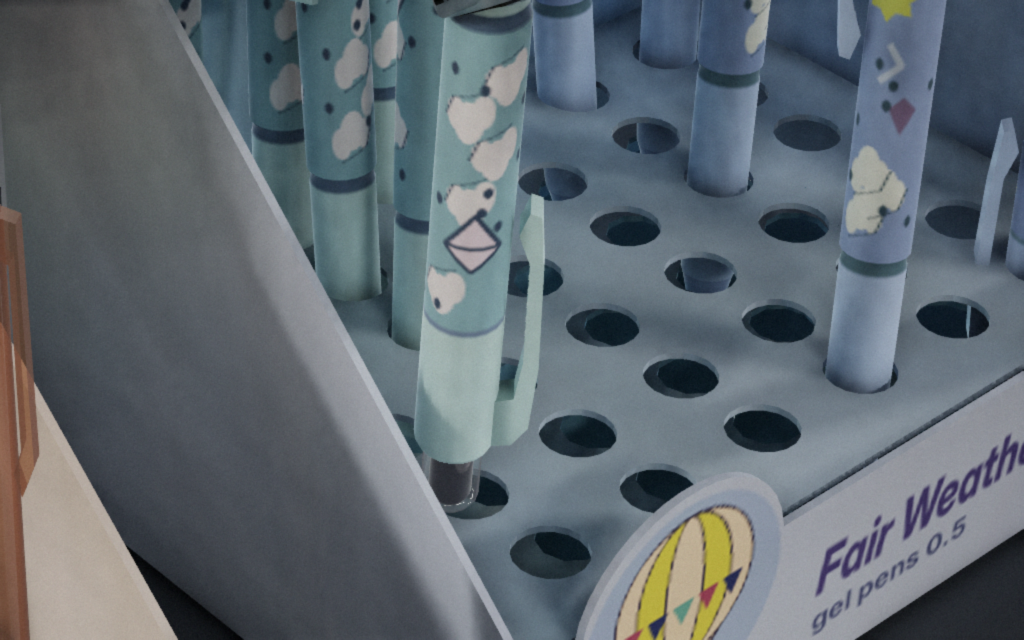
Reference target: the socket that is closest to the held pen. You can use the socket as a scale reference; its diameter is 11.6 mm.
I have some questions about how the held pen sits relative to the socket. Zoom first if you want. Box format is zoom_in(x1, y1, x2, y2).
zoom_in(240, 300, 580, 640)
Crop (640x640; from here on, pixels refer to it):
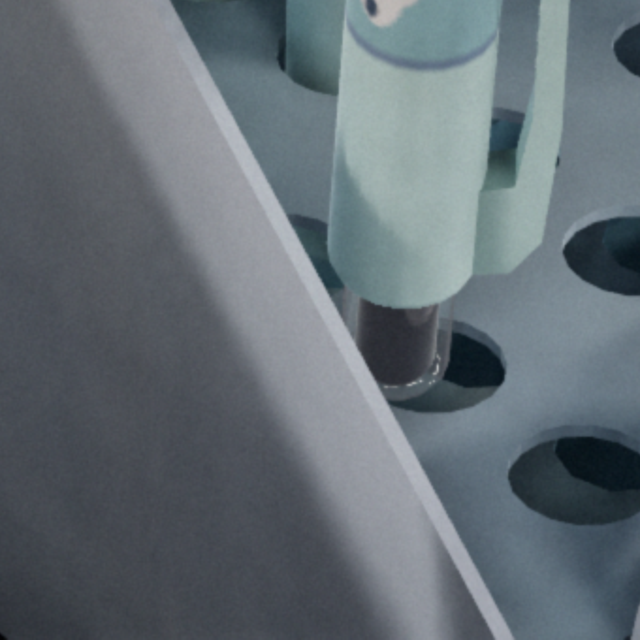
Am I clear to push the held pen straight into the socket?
Not yet. Tilt the held pen's back end 2° left and 6° away from the camera, pivoting on its leading end. Shift the held pen 2.9 mm right and 3.3 mm away from the camera. Then push it straight in.
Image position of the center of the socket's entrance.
[430, 365]
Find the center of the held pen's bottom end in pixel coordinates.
[393, 370]
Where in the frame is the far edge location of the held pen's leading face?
[394, 331]
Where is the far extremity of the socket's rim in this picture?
[431, 317]
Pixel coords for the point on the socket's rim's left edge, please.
[354, 364]
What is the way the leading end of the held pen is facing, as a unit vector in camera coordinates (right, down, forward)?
[-0.07, 0.73, 0.68]
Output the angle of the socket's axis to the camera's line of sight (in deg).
50°
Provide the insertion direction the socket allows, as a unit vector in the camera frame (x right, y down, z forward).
[-0.03, 0.80, 0.60]
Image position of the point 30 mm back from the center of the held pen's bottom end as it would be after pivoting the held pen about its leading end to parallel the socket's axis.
[399, 57]
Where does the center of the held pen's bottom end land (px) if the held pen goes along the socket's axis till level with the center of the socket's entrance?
[392, 392]
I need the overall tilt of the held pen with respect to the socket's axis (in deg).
7°
